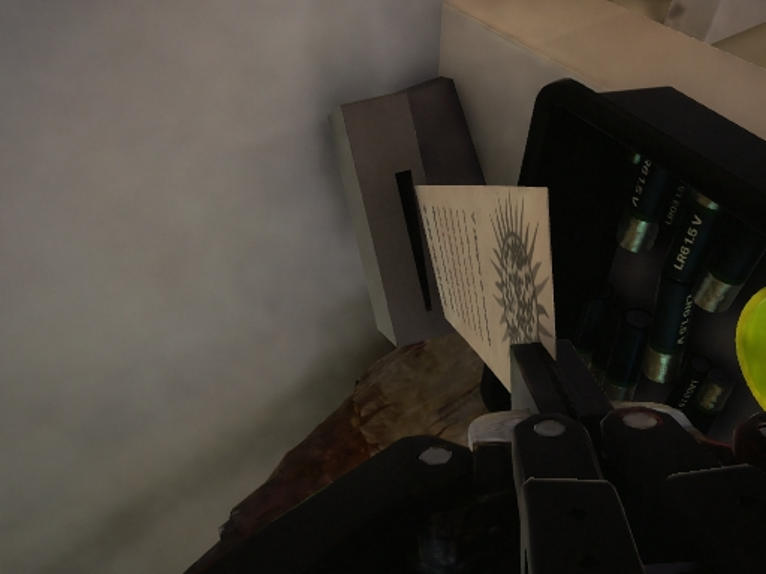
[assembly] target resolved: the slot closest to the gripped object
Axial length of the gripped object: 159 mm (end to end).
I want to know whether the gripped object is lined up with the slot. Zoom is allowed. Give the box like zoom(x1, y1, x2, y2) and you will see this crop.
zoom(300, 0, 750, 450)
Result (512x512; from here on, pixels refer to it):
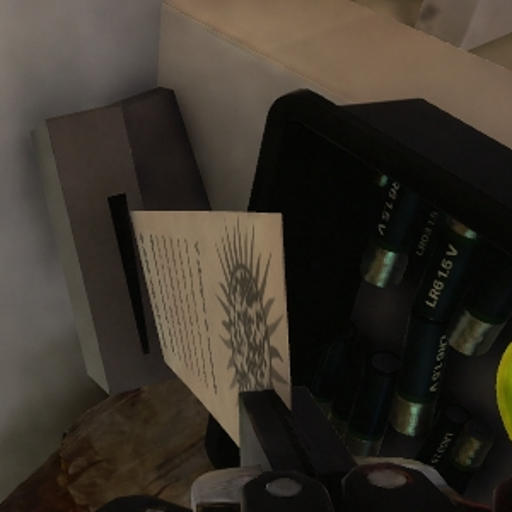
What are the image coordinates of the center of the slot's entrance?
[128, 276]
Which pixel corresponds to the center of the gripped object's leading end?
[148, 287]
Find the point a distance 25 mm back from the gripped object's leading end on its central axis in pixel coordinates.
[160, 294]
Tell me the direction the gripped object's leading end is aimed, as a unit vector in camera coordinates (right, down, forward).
[-0.09, -0.13, 0.99]
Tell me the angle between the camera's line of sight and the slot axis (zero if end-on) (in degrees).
12.8°
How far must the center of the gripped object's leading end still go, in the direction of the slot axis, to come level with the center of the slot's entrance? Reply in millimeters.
Can't tell exactly when looking along the axis: probably 10 to 44 mm. A side view would settle it.
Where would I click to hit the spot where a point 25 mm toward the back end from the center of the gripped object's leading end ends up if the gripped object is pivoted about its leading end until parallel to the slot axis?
[167, 293]
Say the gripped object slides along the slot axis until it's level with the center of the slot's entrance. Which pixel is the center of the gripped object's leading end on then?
[137, 284]
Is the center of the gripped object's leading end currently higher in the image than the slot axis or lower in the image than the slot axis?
Lower
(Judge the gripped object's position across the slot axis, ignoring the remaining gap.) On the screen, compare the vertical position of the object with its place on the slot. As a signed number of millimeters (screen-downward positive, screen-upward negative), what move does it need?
-3 mm
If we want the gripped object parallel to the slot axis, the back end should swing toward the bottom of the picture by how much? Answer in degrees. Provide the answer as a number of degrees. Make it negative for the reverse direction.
-0.8
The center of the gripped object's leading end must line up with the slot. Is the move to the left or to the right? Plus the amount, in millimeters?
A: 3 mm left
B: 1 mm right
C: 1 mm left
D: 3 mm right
A
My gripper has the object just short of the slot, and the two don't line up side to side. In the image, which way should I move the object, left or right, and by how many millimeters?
Left, 3 mm
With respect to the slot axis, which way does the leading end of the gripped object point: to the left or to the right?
Right
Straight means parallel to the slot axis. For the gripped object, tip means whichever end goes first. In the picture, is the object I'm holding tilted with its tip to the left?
No
